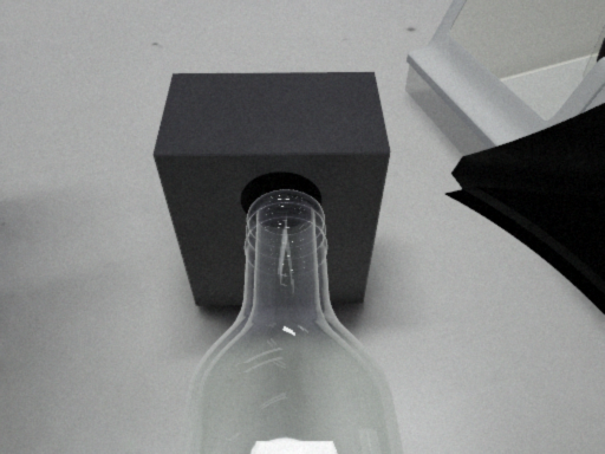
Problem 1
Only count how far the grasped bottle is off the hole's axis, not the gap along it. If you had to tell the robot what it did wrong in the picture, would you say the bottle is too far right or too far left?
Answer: I'd say it's too far right.

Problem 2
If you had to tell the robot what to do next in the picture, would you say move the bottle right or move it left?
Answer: I'd say move it left.

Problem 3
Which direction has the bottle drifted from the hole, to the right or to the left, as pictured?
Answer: It has drifted to the right.

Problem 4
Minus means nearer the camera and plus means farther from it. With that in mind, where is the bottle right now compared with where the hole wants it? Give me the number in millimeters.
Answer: +5 mm
